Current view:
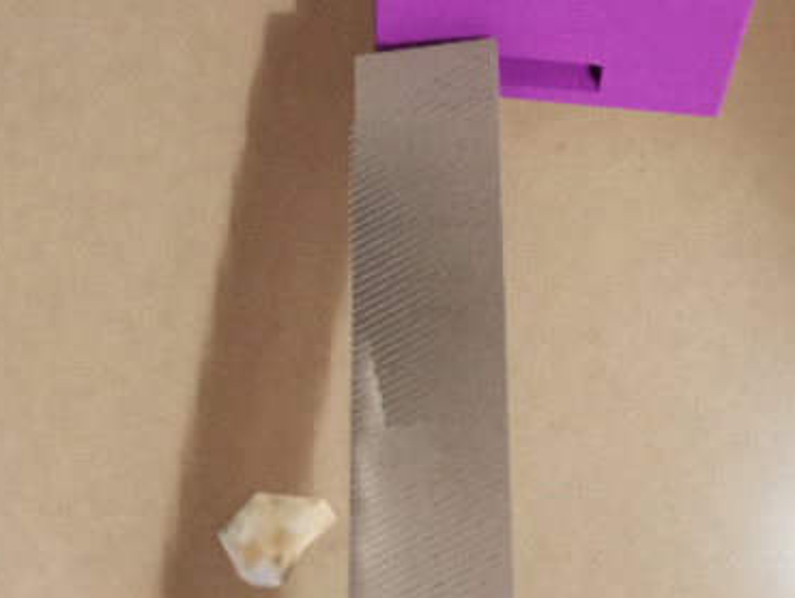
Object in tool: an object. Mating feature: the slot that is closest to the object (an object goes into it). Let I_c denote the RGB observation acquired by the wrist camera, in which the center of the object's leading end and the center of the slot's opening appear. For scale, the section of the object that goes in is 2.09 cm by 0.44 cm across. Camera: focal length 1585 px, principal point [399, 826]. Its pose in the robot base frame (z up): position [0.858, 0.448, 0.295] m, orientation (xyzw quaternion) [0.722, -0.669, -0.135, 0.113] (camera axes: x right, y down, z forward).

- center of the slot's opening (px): [523, 72]
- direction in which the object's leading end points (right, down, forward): [0.00, -0.98, 0.20]
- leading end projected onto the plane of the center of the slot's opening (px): [429, 34]
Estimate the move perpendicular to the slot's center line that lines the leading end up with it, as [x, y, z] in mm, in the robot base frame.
[-3.5, -13.8, -4.9]
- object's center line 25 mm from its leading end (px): [427, 212]
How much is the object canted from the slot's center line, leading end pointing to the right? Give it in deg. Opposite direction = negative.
-5
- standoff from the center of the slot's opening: 3 mm
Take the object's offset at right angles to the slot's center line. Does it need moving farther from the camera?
Yes.
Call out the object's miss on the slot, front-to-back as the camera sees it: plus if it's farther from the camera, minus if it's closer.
-6 mm
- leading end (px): [427, 51]
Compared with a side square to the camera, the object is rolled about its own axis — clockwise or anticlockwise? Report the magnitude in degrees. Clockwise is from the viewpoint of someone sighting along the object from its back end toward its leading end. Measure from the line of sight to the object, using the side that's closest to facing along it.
6 deg anticlockwise
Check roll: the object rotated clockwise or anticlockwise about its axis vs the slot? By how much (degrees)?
7 deg anticlockwise
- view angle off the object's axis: 52 deg
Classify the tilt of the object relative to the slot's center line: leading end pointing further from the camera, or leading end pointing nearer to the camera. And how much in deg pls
1 deg nearer
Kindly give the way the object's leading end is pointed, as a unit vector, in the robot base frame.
[0.85, 0.08, -0.53]
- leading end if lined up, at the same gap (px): [522, 89]
